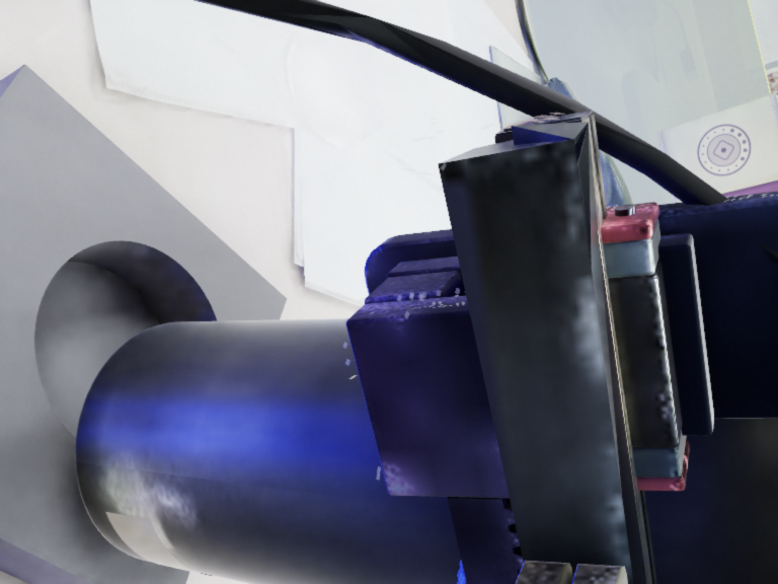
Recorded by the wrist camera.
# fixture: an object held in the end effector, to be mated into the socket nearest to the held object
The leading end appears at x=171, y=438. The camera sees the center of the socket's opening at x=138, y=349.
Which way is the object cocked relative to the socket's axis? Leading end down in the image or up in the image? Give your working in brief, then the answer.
Leading end at x=171, y=438
50 mm back along its center line: x=294, y=450
If it were straight, that would be at x=288, y=418
The difference has a component of 32.8 px down in the image
At about 3.68 px/mm, that's 32.8 / 3.68 = 8.9 mm
Its tail end leans asin(8.9 / 50) = 10° that way, so its leading end points up in the image
Answer: Up
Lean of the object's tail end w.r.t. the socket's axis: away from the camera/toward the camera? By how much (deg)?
Away, 1 degree
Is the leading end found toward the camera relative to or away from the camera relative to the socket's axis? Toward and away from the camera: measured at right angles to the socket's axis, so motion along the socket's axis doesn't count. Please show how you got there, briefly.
Leading end at x=171, y=438, socket at x=138, y=349
Gap along the axis ≈ 18.8 mm
Pushed straight in, it lands at x=133, y=445
Its miss has a component of 24.8 px toward the camera
Scale that way ≈ 2.57 px/mm
Offset = 24.8 / 2.57 = 9.6 mm
Answer: Toward
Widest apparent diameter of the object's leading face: 233 px
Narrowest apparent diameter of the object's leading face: 175 px
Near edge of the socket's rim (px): x=36, y=367
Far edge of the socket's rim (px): x=221, y=335
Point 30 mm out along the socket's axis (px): x=198, y=333
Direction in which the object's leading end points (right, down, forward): [-0.82, 0.03, 0.56]
